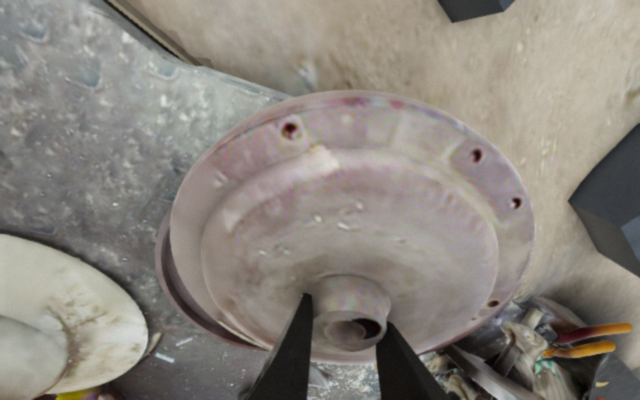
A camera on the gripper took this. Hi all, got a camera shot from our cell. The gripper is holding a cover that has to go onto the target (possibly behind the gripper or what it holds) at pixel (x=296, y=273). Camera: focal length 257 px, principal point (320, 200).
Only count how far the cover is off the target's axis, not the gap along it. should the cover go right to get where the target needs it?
no
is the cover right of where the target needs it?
yes
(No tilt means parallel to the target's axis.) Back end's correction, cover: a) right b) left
a
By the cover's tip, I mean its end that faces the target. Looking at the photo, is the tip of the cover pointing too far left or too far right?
It's pointing too far right.
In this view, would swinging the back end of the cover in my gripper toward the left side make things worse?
Yes
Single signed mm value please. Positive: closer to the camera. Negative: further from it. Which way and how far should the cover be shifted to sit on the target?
-31.0
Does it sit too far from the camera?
No.
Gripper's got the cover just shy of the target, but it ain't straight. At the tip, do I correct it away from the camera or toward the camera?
Away
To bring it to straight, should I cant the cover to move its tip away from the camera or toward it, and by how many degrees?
Tip away from the camera, 3.3°
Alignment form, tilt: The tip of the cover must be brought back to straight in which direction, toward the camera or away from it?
The tip must be brought back 3.3° away from the camera.
